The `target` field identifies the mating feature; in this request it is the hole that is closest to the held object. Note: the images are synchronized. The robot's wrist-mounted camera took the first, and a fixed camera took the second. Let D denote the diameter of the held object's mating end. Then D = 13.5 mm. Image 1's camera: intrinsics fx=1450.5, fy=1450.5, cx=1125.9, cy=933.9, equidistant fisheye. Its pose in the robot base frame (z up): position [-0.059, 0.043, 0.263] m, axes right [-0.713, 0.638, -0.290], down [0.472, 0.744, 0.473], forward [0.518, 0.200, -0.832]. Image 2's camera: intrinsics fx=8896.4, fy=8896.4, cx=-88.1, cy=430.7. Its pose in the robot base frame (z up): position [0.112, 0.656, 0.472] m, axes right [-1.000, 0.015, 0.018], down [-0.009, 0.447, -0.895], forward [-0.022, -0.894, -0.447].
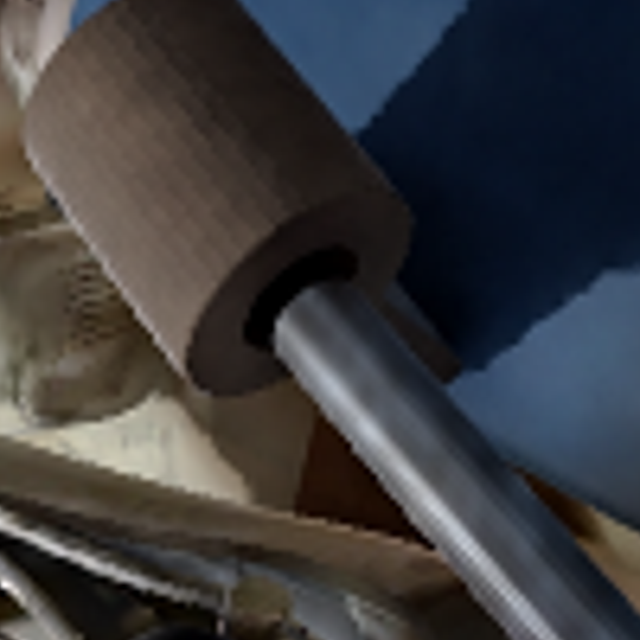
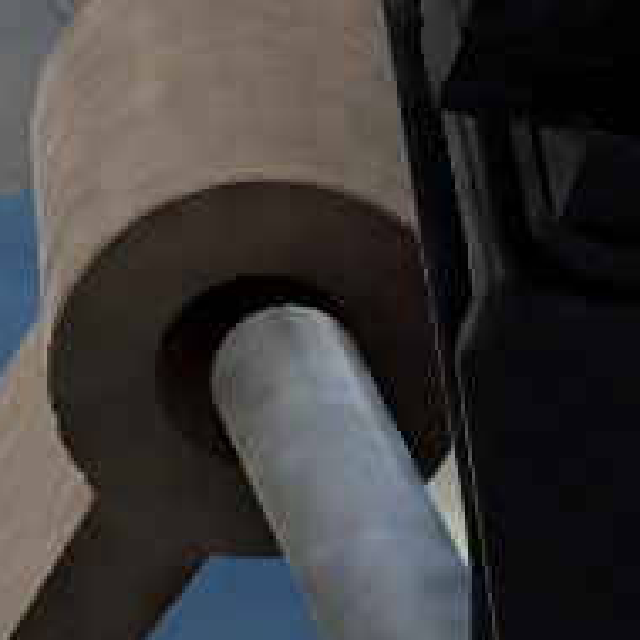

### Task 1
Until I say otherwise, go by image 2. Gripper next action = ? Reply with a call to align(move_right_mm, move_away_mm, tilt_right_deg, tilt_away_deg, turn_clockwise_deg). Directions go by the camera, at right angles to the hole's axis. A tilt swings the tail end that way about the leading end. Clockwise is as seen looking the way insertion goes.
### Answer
align(-2.0, 1.9, -7, 5, 0)
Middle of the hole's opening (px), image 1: (300, 298)
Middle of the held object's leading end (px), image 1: (312, 314)
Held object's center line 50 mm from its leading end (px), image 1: (518, 559)
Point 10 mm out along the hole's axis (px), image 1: (338, 346)
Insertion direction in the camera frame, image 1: [-0.64, -0.74, -0.20]
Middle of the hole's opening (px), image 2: (261, 371)
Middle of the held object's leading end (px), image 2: (283, 372)
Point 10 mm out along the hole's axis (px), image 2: (266, 420)
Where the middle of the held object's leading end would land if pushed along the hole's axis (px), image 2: (281, 349)
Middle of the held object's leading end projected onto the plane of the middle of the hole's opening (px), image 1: (294, 291)
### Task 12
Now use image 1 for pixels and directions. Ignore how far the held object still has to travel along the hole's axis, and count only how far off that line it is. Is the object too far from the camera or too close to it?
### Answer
Too close to the camera, by 2.8 mm.
